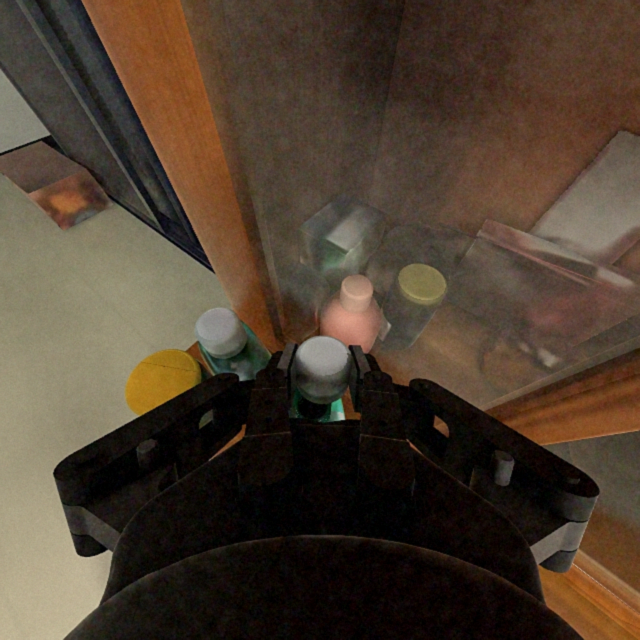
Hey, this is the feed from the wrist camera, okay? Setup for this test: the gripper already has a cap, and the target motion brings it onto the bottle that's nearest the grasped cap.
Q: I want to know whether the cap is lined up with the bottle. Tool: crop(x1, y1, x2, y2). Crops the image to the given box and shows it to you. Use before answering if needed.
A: crop(250, 320, 390, 460)
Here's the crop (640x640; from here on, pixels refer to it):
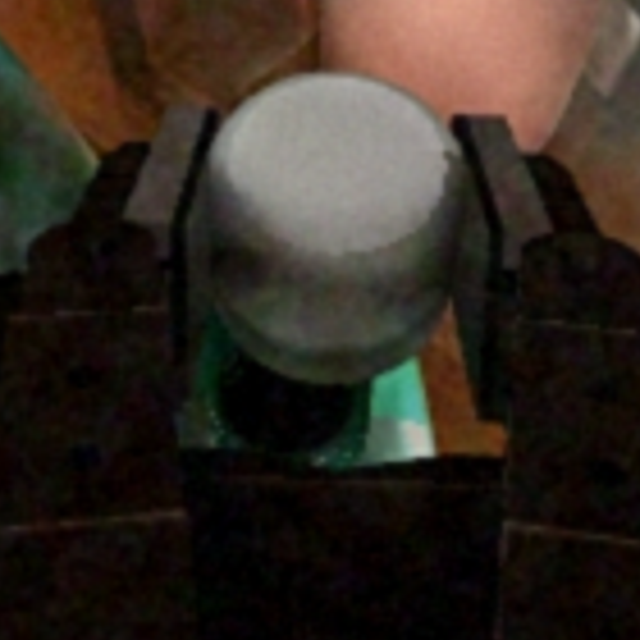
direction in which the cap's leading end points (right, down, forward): [-0.03, 0.70, 0.71]
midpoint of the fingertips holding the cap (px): (334, 200)
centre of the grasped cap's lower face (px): (331, 272)
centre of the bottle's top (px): (288, 382)
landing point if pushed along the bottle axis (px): (330, 290)
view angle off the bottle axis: 13.6 degrees
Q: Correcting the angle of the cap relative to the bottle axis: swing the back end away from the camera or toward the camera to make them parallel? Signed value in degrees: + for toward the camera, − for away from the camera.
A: 13.2
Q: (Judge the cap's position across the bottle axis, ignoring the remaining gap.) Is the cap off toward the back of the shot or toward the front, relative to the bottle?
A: Toward the back
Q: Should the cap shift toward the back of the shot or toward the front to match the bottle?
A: Toward the front
